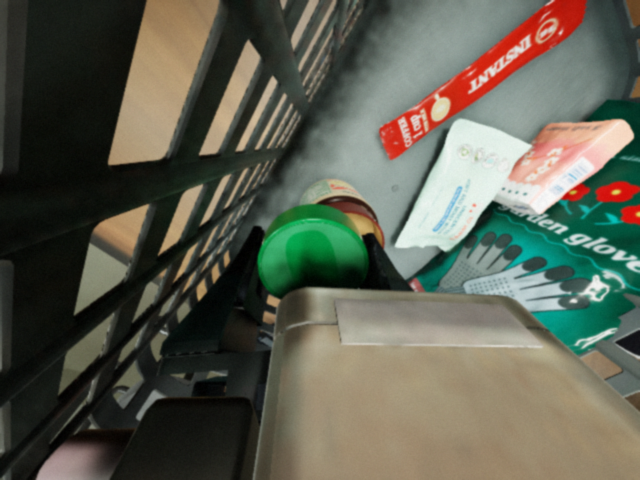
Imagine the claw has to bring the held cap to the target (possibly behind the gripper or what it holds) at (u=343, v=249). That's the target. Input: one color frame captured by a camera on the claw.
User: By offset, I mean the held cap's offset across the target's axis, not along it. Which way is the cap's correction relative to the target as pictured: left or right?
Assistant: Right

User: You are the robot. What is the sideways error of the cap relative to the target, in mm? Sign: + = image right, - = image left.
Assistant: -21 mm

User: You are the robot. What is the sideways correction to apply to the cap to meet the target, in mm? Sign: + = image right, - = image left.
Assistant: +21 mm

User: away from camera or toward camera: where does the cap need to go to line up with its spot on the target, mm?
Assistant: away from camera, 7 mm

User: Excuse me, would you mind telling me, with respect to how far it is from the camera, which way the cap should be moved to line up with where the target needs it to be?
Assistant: Farther from the camera

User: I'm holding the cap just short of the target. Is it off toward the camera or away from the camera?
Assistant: It's off toward the camera.

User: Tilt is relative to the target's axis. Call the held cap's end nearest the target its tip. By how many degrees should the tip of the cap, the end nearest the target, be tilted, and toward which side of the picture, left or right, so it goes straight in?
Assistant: 2° to the left
